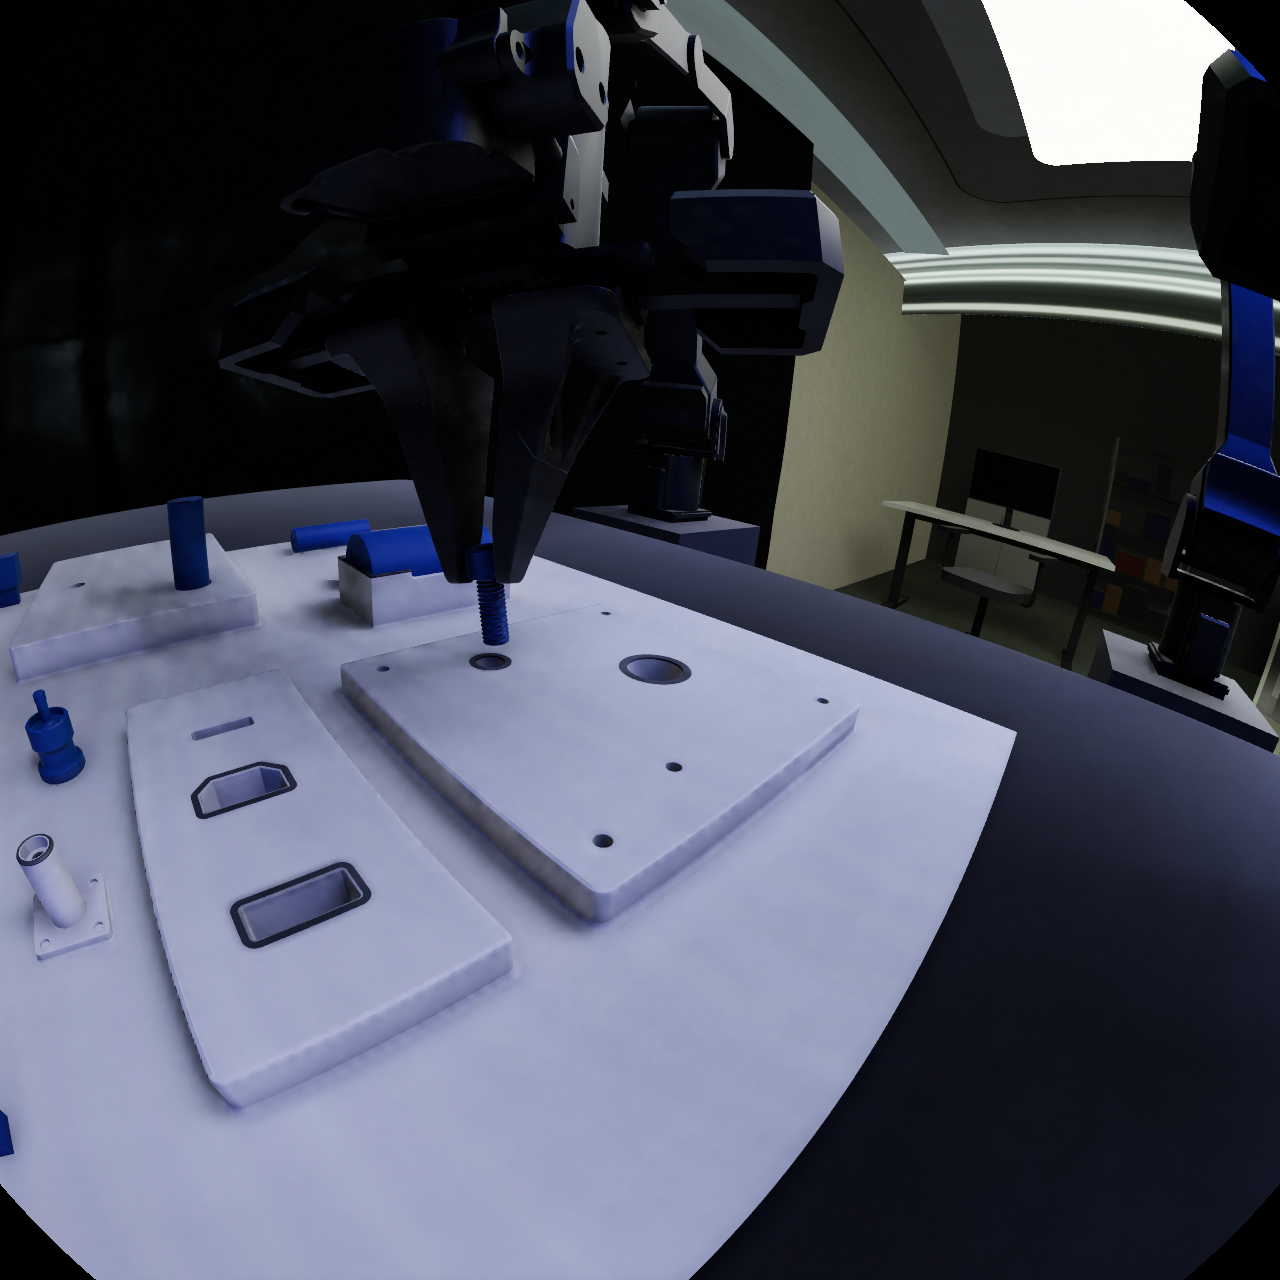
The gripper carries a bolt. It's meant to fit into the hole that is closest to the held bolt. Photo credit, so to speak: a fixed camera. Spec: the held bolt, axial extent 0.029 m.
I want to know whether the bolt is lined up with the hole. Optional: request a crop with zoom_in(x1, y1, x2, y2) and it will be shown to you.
zoom_in(420, 530, 600, 710)
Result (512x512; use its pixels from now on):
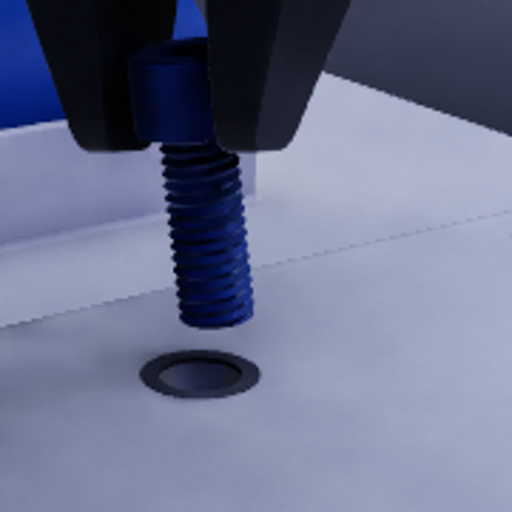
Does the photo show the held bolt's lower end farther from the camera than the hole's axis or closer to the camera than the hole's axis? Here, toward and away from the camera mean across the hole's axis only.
farther
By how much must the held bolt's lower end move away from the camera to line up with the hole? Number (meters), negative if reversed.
-0.0033
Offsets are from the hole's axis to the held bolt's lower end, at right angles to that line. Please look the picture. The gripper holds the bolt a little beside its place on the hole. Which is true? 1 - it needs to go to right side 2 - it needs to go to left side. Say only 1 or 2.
2
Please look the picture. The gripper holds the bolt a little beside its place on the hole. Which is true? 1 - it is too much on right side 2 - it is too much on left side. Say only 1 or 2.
1
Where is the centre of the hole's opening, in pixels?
(200, 373)
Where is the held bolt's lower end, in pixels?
(217, 316)
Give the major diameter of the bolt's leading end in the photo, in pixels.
77 px
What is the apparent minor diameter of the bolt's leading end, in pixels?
28 px
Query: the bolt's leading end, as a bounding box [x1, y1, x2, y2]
[179, 302, 255, 331]
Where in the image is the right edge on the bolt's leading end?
(256, 312)
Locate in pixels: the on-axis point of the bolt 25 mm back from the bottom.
(192, 83)
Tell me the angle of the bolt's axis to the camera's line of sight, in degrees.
69°
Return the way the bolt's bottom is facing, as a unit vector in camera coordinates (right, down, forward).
[0.02, 0.93, 0.37]
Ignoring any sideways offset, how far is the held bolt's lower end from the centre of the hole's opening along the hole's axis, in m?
0.0051 m
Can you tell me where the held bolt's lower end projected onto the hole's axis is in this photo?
(200, 328)
